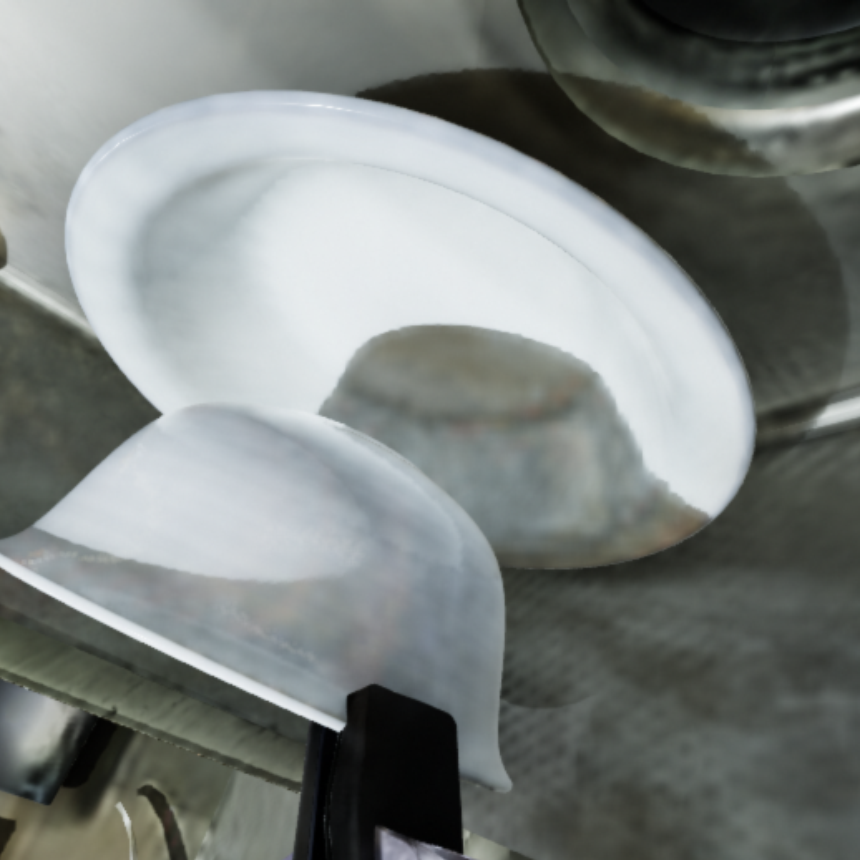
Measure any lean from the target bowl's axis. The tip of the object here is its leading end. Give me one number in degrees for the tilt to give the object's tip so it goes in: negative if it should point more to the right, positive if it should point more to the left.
+2°
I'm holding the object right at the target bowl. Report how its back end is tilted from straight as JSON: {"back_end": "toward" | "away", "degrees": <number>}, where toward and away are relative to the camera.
{"back_end": "away", "degrees": 6}
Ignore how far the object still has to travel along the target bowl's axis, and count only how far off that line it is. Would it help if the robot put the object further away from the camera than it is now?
No
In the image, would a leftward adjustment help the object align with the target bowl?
No
